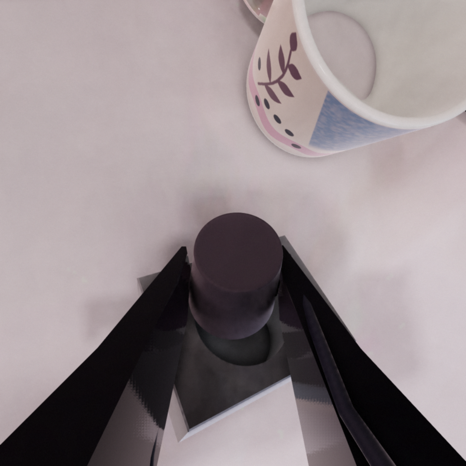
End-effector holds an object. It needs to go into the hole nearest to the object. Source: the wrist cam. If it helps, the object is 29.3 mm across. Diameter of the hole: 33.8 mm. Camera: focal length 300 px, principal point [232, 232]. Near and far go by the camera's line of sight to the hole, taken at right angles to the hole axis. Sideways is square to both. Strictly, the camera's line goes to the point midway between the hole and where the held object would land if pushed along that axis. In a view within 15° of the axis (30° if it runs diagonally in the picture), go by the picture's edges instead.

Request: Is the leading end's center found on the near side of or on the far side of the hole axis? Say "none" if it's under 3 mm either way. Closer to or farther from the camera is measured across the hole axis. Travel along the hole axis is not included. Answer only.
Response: none
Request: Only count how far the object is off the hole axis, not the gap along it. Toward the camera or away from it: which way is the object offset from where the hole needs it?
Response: Away
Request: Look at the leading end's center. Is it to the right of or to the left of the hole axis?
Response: left
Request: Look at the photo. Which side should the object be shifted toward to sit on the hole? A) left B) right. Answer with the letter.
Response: B
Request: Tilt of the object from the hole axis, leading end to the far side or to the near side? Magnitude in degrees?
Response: far side, 12°
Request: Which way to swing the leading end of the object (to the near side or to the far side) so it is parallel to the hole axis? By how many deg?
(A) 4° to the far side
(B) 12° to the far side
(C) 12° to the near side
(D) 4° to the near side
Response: C
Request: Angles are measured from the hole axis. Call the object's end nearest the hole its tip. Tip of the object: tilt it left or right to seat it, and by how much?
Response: Left by 4°
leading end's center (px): [231, 294]
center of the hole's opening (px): [242, 315]
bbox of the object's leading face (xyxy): [188, 255, 274, 339]
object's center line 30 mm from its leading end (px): [237, 257]
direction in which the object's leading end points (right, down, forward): [-0.05, 0.49, 0.87]
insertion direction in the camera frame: [-0.21, 0.61, 0.77]
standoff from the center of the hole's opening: 7.3 mm
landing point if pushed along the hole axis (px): [227, 303]
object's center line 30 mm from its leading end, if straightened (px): [254, 243]
